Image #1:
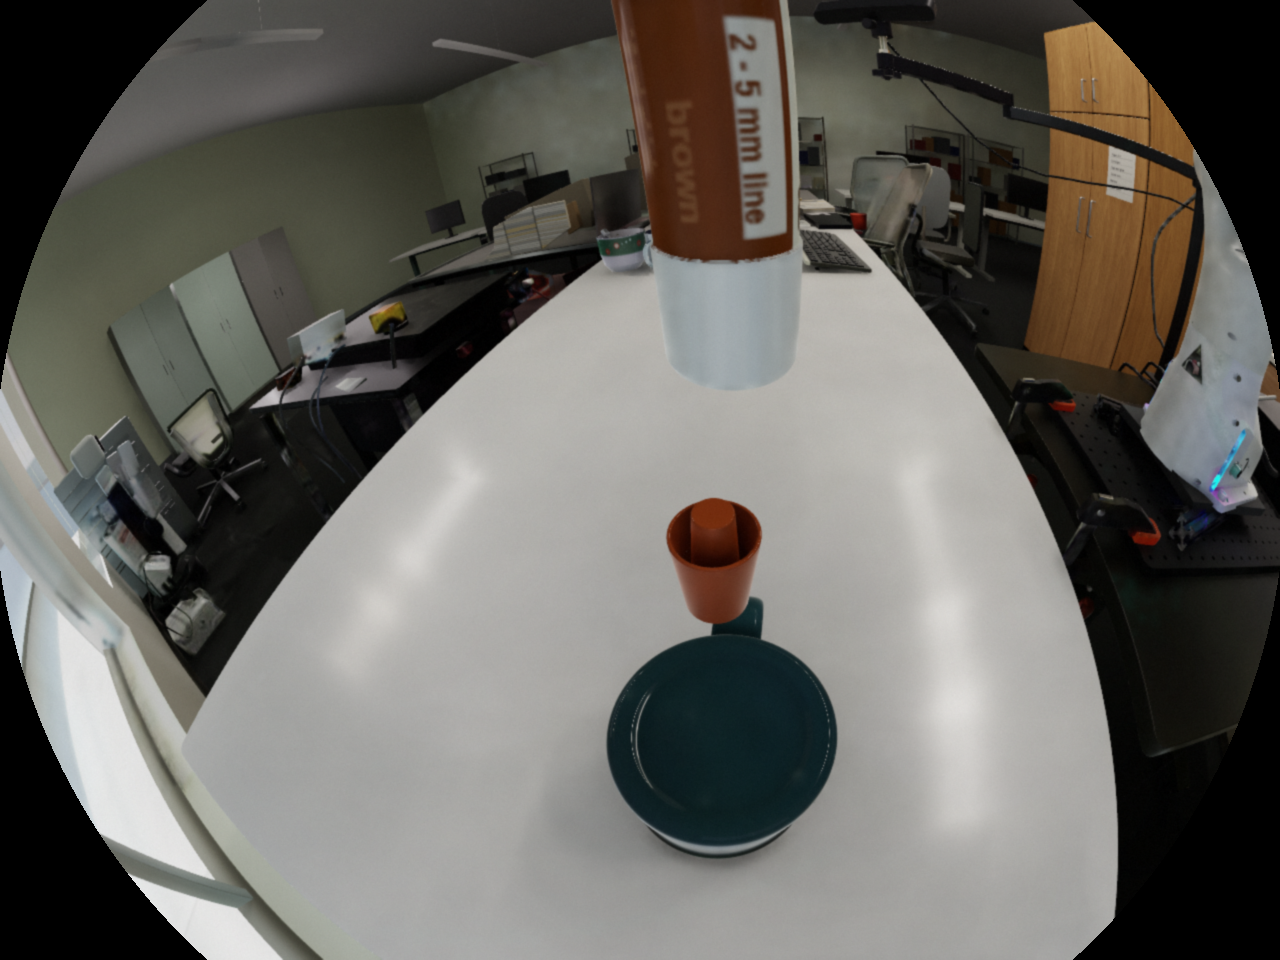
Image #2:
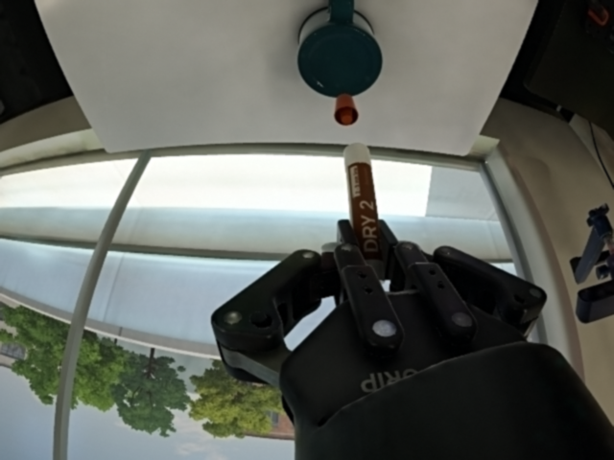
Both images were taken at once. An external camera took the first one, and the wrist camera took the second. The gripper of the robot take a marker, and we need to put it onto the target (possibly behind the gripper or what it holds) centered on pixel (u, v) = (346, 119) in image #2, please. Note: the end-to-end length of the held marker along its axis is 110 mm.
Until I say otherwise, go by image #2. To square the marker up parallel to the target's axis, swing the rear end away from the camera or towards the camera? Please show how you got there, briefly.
If it were straight, the marker would be seen about 42° from end-on
It's seen about 50° from end-on
Its rear end leans 50 - 42 = 8° away from the camera, so its leading end points towards the camera
=> Towards
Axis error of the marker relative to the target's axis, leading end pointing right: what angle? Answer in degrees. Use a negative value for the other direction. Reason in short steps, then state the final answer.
Leading end at (356, 151)
50 mm back along its center line: (364, 215)
If it were straight, that would be at (362, 209)
The difference has a component of 1.0 px right
At about 1.72 px/mm, that's 1.0 / 1.72 = 0.6 mm
Its rear end leans asin(0.6 / 50) = 1° that way, so its leading end points left
=> -1
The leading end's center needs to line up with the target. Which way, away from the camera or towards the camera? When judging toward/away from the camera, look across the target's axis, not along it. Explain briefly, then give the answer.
Image #2: leading end at (356, 151), target at (346, 119)
Image #1: leading end at (731, 353), target at (712, 512)
Let g be the gap along the axis, d the offset away from image #2's camera, and s the offset to the right in image #2
s ≈ 3.9 mm
In image #2 it looks 21.9 mm out along the axis: 0.57 g + 0.82 d - 0.01 s = 21.9
In image #1 it looks 21.0 mm out along the axis: 0.7 g - 0.71 d + 0.03 s = 21.0
Solving: g = 33.4 mm, d = 3.5 mm
=> Towards
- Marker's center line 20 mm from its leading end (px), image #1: (725, 209)
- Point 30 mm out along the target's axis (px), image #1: (702, 366)
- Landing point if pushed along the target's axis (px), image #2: (352, 123)
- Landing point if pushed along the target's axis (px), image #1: (735, 524)
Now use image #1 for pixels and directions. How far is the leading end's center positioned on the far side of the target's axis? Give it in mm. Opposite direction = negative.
-3.2
